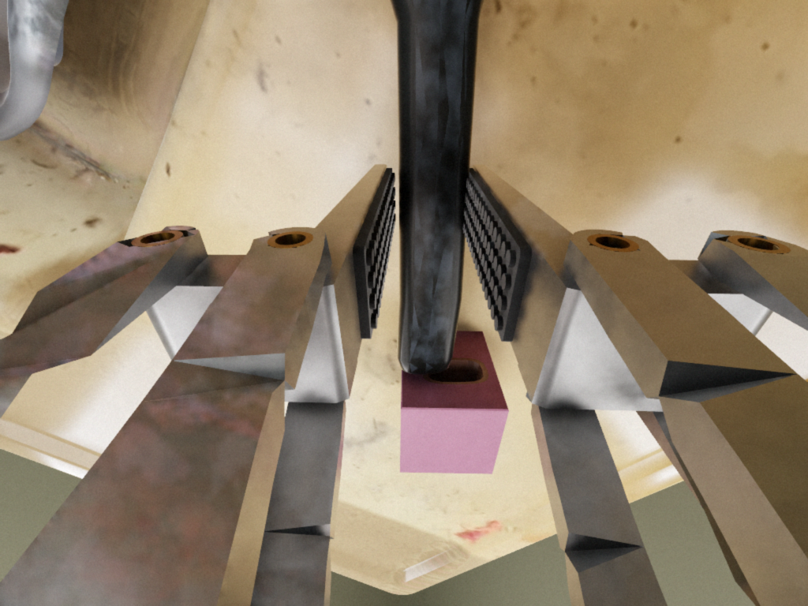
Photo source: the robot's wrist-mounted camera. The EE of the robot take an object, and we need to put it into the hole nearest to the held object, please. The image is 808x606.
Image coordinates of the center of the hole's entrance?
(454, 370)
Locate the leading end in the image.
(423, 368)
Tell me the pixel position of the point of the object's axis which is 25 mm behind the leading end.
(425, 325)
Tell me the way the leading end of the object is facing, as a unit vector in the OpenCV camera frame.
[0.00, 0.86, 0.51]
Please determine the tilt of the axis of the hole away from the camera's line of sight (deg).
47.8
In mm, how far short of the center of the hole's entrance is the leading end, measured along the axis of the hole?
1.6 mm
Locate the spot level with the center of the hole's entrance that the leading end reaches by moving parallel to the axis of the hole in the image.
(423, 371)
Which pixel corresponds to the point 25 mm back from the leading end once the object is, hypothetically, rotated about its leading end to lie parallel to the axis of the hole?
(426, 326)
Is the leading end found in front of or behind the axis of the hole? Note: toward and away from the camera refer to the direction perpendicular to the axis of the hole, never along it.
in front
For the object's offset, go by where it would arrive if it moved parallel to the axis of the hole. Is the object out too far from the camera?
No
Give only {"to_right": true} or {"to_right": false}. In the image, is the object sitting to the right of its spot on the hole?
{"to_right": false}
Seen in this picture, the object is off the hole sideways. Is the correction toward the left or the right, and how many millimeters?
Toward the right, 14.7 mm
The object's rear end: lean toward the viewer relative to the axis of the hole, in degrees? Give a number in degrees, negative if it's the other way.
-0.7
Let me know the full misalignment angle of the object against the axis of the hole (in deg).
1.2
